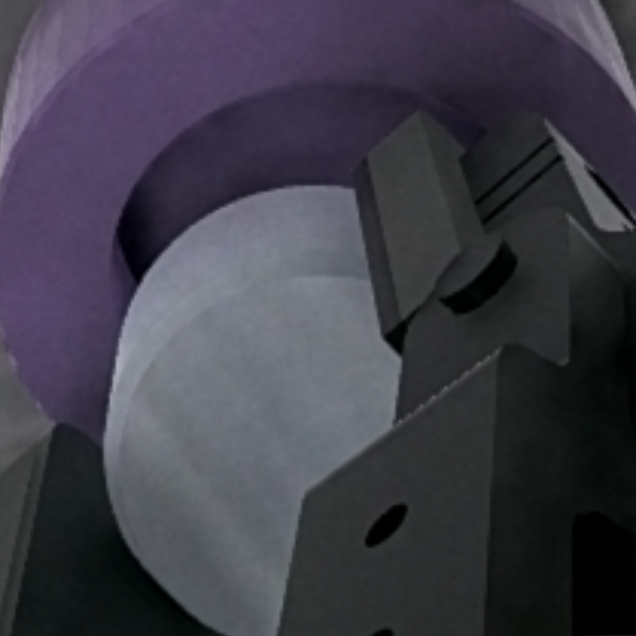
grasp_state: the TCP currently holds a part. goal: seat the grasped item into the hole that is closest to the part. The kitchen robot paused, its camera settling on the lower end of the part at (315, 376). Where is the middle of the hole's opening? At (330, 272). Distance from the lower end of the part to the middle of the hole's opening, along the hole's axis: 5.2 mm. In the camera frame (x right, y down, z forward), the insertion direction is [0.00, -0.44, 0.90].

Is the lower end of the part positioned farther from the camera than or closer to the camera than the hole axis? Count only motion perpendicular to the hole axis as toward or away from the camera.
farther

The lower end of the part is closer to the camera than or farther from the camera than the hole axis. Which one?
farther
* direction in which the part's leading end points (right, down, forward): [0.04, -0.20, 0.98]
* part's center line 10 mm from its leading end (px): (318, 428)

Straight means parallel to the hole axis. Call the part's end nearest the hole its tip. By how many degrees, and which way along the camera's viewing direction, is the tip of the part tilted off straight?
14° away from the camera

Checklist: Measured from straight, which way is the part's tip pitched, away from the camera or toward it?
The tip is pitched 14° away from the camera.

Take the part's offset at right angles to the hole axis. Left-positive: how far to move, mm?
-2.0 mm

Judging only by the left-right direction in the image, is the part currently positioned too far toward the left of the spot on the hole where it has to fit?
Yes
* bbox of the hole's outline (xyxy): [111, 80, 551, 448]
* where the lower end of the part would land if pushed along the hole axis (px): (312, 336)
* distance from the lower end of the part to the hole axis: 6.4 mm
